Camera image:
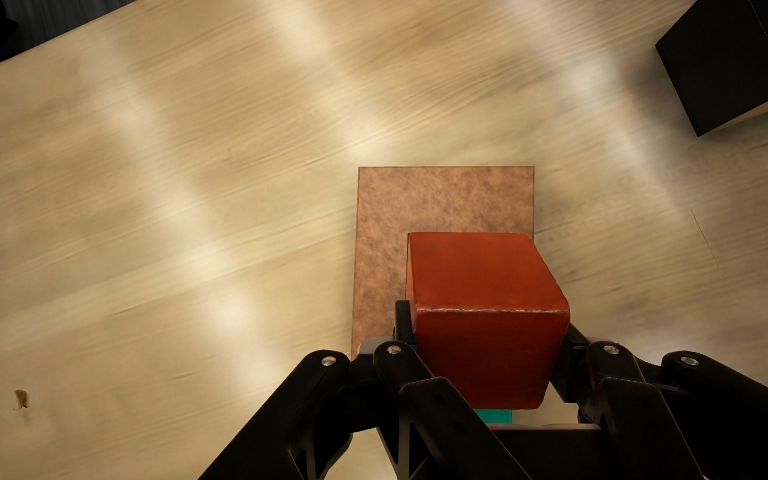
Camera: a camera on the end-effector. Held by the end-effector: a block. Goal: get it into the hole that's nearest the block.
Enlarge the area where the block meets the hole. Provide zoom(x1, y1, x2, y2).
zoom(300, 150, 580, 430)
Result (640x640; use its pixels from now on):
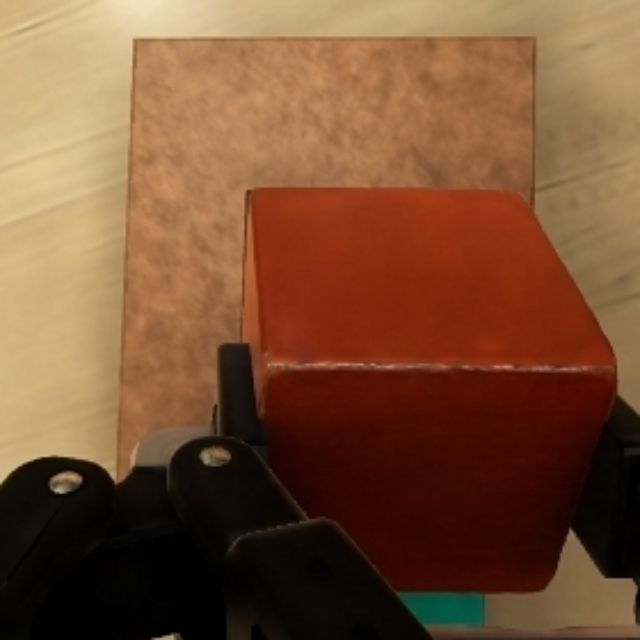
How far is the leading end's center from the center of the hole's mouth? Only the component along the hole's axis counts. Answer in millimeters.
Hard to tell when looking along the axis: probably 28 to 52 mm. A side view would settle it.
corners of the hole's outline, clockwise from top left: [245, 189], [456, 194], [452, 405], [238, 393]
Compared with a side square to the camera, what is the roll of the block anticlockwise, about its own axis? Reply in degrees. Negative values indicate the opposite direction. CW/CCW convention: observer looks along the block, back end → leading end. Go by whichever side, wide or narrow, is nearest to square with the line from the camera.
-18
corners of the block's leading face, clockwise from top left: [247, 184], [520, 187], [474, 388], [238, 385]
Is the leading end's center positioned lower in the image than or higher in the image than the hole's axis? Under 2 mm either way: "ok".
ok
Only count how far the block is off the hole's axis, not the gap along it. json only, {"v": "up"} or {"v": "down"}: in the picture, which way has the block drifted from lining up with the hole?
{"v": "up"}
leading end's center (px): [369, 293]
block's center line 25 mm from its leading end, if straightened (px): [376, 297]
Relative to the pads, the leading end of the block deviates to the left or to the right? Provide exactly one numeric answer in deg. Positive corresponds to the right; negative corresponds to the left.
0
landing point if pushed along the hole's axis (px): [361, 289]
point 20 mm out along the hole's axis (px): [348, 297]
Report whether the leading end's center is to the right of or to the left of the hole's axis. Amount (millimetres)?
3.8 mm right
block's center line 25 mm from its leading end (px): [392, 379]
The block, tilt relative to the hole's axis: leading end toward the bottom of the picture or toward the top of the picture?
up
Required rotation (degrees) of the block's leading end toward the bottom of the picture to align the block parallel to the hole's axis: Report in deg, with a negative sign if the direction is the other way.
36
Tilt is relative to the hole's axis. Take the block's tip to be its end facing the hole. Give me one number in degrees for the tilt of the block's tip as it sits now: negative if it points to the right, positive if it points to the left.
+6°
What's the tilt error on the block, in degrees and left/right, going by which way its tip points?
6° left
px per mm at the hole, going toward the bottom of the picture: 4.1
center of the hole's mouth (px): [346, 294]
